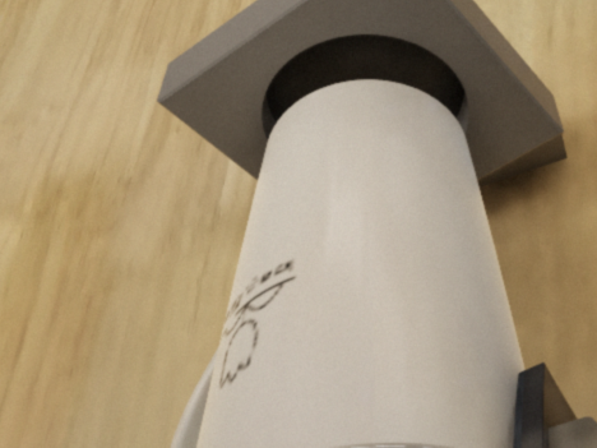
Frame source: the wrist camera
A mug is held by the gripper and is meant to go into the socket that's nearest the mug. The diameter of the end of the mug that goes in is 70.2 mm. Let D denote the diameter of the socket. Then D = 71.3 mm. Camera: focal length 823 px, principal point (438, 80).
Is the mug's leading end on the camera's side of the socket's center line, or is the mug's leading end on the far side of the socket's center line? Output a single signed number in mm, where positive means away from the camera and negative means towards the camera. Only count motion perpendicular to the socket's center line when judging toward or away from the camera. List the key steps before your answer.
Leading end at (367, 153), socket at (366, 119)
Gap along the axis ≈ 8.4 mm
Pushed straight in, it lands at (367, 136)
Its miss has a component of 17.2 px away from the camera
Scale that way ≈ 2.17 px/mm
Offset = 17.2 / 2.17 = 7.9 mm
So: 7.9
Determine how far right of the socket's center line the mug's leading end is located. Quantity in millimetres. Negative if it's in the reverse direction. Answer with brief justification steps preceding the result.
Leading end at (367, 153), socket at (366, 119)
Gap along the axis ≈ 8.4 mm
Pushed straight in, it lands at (367, 136)
Its miss has a component of 1.1 px right
Scale that way ≈ 2.88 px/mm
Offset = 1.1 / 2.88 = 0.4 mm
So: 0.4
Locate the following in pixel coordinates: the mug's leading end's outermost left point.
(270, 154)
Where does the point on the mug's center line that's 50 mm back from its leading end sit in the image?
(369, 268)
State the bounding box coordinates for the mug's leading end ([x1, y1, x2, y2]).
[270, 76, 463, 219]
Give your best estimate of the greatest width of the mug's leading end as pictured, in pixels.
193 px
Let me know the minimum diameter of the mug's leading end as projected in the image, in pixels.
142 px
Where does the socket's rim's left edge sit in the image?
(262, 121)
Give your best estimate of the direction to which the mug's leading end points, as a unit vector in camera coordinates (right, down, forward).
[-0.08, -0.61, 0.79]
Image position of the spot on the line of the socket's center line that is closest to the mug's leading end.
(366, 135)
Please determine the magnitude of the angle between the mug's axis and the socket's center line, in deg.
0°
